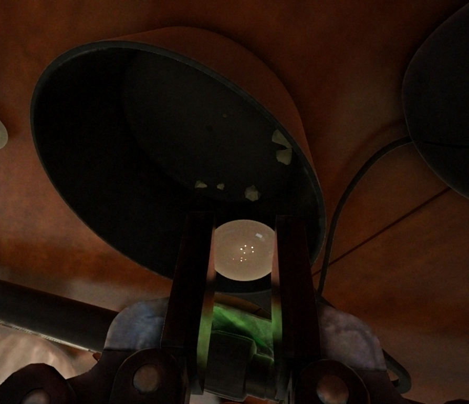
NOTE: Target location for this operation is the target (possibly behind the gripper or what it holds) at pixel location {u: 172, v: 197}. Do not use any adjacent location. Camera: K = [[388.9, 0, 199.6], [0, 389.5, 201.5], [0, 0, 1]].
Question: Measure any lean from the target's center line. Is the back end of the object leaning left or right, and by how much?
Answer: Right, 11.0°

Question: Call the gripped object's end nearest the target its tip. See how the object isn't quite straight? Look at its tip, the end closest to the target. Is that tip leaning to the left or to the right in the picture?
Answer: Left

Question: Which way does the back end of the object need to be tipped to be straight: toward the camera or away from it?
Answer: The back end needs to be tipped away from the camera.

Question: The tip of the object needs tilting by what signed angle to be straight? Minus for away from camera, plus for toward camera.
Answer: +4.7°

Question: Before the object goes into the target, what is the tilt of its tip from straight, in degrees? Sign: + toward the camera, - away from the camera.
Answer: -4.7°

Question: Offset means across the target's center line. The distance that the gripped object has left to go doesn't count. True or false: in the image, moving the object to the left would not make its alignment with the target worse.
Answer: True
